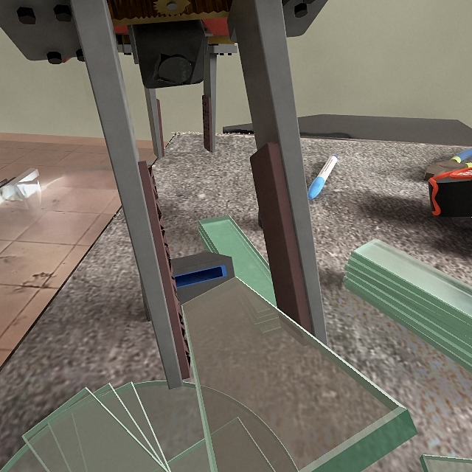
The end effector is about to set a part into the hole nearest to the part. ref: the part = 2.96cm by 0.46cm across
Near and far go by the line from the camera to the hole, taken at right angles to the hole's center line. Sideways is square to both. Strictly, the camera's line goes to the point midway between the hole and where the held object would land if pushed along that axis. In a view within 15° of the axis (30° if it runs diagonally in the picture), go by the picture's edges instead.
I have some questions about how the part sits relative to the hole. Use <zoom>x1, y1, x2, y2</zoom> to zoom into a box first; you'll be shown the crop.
<zoom>100, 170, 370, 440</zoom>
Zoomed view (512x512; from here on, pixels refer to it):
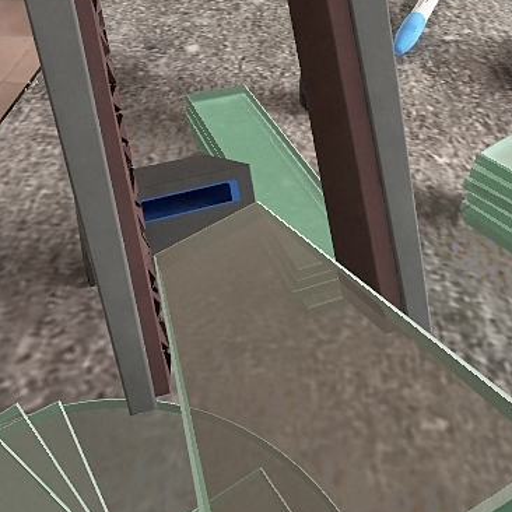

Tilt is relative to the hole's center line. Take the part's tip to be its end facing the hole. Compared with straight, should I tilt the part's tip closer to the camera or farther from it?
Closer to the camera.

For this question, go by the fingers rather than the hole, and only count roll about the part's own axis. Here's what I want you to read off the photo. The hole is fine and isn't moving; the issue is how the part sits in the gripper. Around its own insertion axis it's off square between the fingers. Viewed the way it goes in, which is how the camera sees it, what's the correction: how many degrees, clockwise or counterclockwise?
15 degrees clockwise

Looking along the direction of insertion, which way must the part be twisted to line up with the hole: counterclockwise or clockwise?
clockwise

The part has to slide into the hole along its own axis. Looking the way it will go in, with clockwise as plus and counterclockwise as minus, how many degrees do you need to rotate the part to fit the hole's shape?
+16°

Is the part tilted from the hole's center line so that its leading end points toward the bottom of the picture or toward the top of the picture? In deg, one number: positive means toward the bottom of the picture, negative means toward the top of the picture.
-6

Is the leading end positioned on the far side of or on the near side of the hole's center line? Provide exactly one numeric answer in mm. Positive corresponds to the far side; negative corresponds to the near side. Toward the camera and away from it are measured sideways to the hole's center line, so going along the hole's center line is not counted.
5

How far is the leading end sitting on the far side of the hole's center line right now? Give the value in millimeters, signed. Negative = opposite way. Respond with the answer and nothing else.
5

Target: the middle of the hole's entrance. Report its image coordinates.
(180, 203)

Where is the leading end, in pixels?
(210, 235)

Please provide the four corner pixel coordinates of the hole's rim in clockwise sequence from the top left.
(124, 205), (229, 181), (232, 200), (128, 225)

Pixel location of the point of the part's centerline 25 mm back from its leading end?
(225, 259)

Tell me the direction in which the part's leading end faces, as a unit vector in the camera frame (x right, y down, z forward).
[-0.20, -0.04, 0.98]

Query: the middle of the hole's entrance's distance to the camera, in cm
18.7 cm

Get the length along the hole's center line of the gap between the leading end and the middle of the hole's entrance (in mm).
21 mm

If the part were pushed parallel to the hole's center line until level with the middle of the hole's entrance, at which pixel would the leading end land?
(188, 222)

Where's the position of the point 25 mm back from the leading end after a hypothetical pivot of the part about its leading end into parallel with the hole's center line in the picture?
(243, 255)
